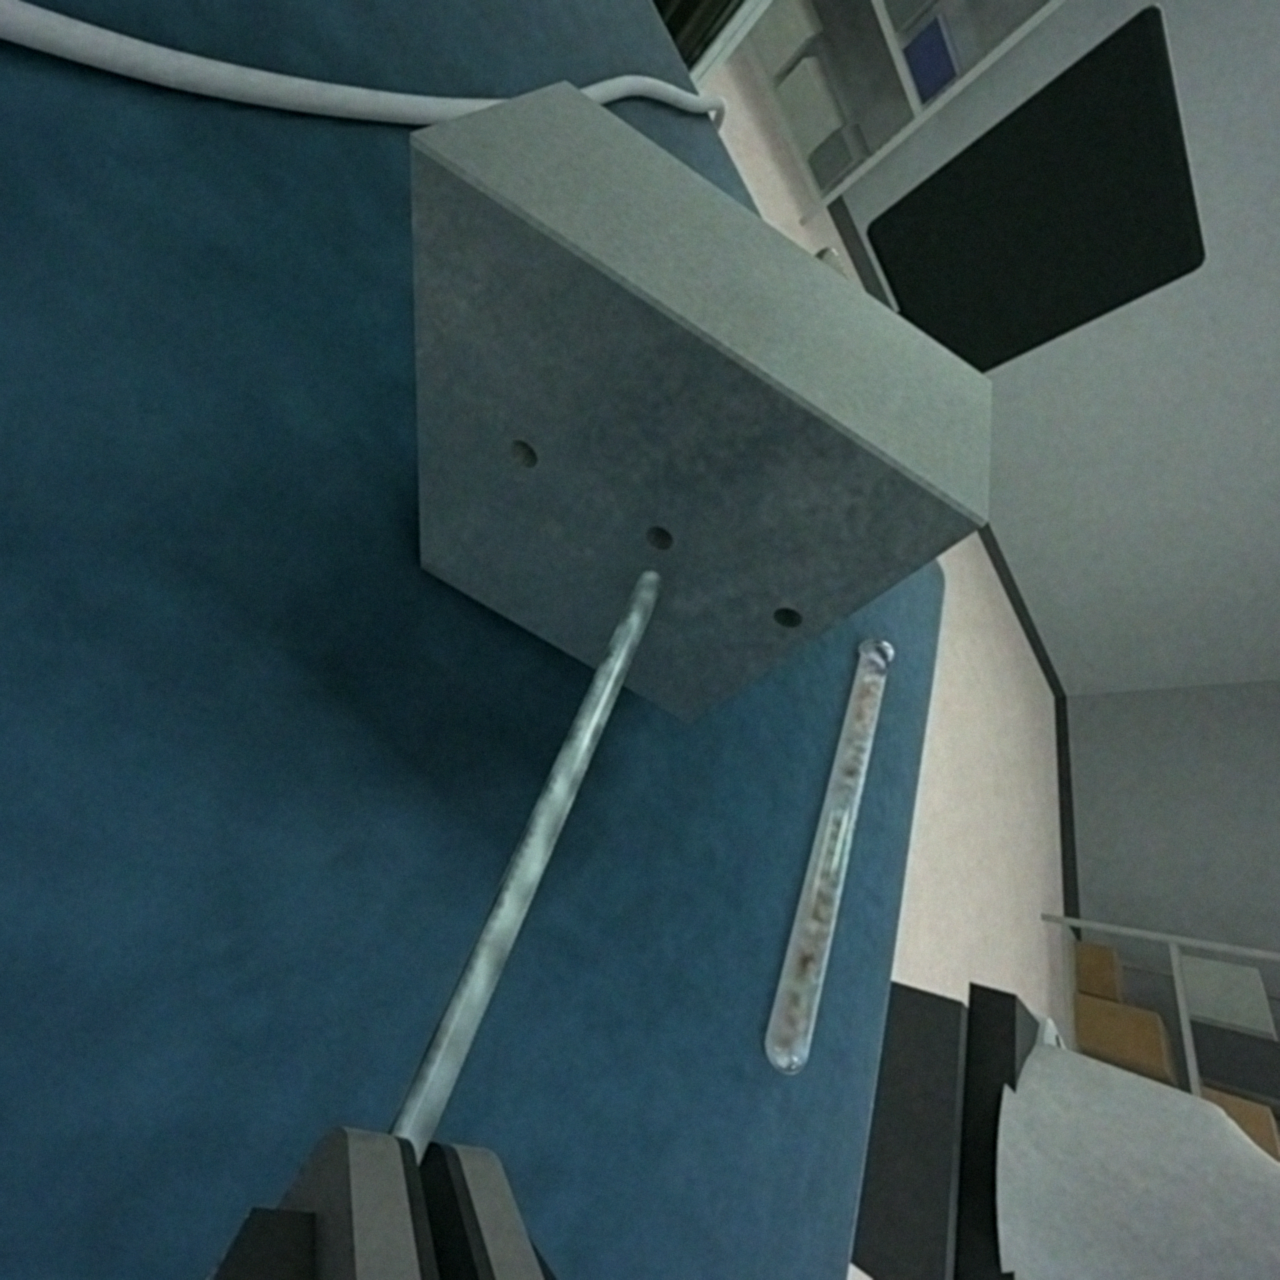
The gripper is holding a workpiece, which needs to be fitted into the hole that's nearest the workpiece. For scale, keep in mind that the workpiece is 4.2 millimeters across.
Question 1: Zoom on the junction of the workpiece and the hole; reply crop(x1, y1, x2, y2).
crop(490, 470, 760, 740)
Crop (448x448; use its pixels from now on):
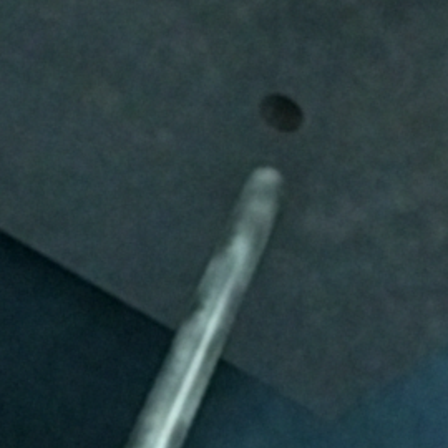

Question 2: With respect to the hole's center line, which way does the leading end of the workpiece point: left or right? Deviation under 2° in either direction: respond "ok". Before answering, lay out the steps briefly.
Leading end at (271, 176)
20 mm back along its center line: (205, 327)
If it were straight, that would be at (193, 319)
The difference has a component of 14.3 px right
At about 10.46 px/mm, that's 14.3 / 10.46 = 1.4 mm
Its back end leans asin(1.4 / 20) = 4° that way, so its leading end points left
=> left

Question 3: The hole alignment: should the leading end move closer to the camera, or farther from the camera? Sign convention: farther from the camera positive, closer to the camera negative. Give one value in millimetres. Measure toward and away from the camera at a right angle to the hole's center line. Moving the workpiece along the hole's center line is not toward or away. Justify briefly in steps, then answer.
Leading end at (271, 176), hole at (281, 113)
Gap along the axis ≈ 7.5 mm
Pushed straight in, it lands at (296, 131)
Its miss has a component of 8.6 px farther from the camera
Scale that way ≈ 6.22 px/mm
Offset = 8.6 / 6.22 = 1.4 mm
=> -1.4

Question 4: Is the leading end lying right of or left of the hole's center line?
right

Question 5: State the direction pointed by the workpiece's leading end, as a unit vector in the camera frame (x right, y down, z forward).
[0.33, -0.79, 0.52]
